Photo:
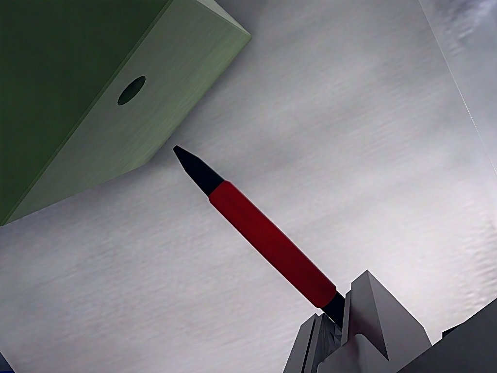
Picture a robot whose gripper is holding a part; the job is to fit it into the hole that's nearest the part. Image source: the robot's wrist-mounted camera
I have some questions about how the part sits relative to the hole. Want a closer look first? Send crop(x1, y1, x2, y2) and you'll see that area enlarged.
crop(0, 30, 310, 340)
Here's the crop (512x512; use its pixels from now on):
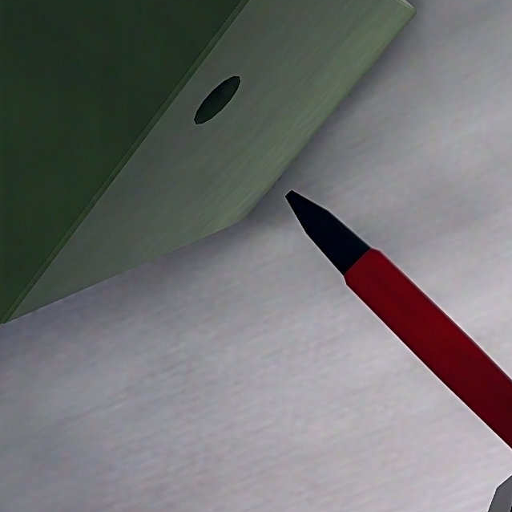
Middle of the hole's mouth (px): (217, 100)
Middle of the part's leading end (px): (288, 193)
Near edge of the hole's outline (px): (210, 92)
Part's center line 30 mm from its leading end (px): (460, 364)
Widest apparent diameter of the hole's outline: 64 px
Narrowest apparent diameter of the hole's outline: 20 px
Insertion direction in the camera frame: [-0.73, -0.68, -0.02]
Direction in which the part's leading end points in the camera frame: [-0.71, -0.70, 0.00]
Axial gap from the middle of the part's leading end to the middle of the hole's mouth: 15.6 mm
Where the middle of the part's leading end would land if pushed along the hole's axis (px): (195, 107)
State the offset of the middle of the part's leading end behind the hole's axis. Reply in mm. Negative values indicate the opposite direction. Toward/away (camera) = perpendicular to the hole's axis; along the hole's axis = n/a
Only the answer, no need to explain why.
-4.5
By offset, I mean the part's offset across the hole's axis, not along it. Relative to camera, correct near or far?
Far
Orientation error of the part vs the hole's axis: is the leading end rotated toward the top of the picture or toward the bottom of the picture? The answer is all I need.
Up
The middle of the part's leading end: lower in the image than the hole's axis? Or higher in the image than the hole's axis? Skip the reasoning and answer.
Lower
